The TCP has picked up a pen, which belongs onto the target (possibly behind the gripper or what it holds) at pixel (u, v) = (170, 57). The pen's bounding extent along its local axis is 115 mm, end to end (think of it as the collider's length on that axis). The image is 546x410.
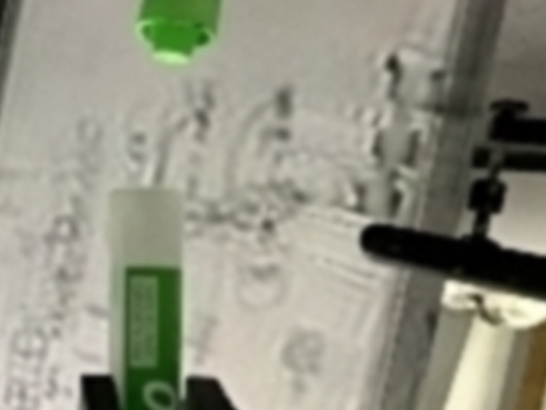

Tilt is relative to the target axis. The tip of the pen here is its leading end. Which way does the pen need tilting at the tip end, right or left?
Right
